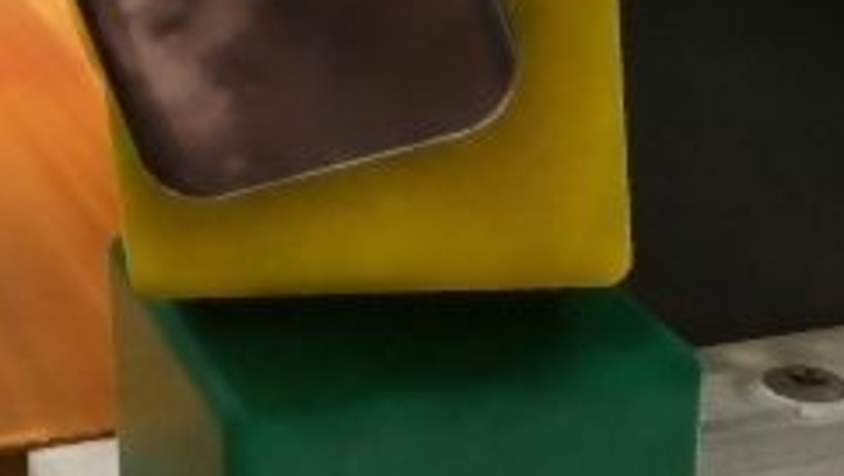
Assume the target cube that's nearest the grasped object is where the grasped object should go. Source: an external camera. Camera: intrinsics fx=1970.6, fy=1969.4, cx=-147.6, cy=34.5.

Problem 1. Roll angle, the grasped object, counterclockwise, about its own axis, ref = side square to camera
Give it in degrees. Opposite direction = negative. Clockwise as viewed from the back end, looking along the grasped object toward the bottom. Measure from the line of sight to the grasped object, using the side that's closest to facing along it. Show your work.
Across its bottom, its midline runs from [159, 217] to [618, 198]
Square to the camera, that would run from [157, 224] to [616, 191]
So it's rolled about 5° clockwise
Final answer: -5
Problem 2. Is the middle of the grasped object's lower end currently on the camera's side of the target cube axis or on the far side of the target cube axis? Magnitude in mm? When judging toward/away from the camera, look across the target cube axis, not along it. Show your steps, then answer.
Bottom at [380, 208], target cube at [380, 279]
Gap along the axis ≈ 2.9 mm
Pushed straight on, it lands at [379, 247]
Its miss has a component of 31.0 px away from the camera
Scale that way ≈ 6.16 px/mm
Offset = 31.0 / 6.16 = 5.0 mm
Final answer: 5.0 mm to the far side
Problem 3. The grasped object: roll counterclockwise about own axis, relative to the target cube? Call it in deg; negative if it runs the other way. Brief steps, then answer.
Across its bottom, its midline runs from [159, 217] to [618, 198]
Matched to the target cube, that would run from [165, 253] to [591, 164]
So it's rolled about 24° clockwise
Final answer: -24
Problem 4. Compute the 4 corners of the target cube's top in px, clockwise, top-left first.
[104, 218], [496, 175], [716, 352], [233, 411]
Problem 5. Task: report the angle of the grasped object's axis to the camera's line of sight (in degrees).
67
